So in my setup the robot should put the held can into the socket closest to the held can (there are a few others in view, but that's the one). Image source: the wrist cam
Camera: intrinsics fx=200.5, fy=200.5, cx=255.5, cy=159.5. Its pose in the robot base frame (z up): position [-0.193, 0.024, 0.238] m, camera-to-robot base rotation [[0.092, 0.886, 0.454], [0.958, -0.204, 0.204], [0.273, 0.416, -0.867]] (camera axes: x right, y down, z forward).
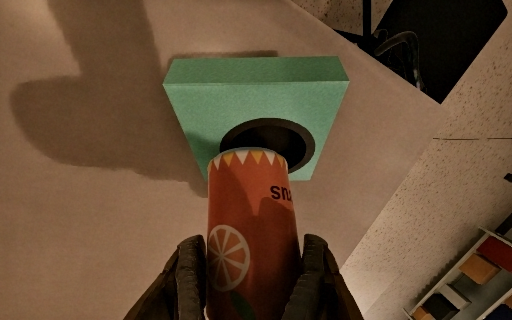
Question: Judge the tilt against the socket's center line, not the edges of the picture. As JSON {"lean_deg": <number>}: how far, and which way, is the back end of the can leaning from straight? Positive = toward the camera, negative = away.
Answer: {"lean_deg": -14}
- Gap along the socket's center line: 0.70 cm
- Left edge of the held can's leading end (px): (214, 162)
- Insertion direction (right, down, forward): [0.00, -0.81, 0.59]
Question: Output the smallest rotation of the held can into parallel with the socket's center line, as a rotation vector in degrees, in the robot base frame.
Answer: [3, -13, -6]
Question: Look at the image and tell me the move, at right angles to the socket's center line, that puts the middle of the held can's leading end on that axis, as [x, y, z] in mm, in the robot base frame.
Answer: [1.3, 16.9, 5.0]
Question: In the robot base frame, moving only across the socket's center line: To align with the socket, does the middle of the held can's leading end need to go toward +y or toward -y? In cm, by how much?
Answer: 1.69 cm +y
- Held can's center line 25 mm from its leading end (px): (249, 187)
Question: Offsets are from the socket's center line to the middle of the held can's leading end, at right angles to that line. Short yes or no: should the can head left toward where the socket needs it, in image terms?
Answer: No
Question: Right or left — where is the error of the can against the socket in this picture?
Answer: Left
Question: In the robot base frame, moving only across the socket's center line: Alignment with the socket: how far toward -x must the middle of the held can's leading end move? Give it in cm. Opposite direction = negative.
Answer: -0.13
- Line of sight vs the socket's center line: 52 degrees
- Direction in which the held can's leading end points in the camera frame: [-0.08, -0.92, 0.38]
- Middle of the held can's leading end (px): (247, 159)
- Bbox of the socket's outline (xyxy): [228, 125, 306, 173]
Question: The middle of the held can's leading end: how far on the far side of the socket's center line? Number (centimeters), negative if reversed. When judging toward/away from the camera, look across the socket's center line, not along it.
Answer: +0.02
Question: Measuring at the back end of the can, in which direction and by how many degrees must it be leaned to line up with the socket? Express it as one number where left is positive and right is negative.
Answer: +4°
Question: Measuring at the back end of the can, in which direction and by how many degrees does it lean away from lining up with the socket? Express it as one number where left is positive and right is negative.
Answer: -4°
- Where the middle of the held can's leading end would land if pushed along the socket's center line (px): (247, 153)
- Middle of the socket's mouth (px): (267, 153)
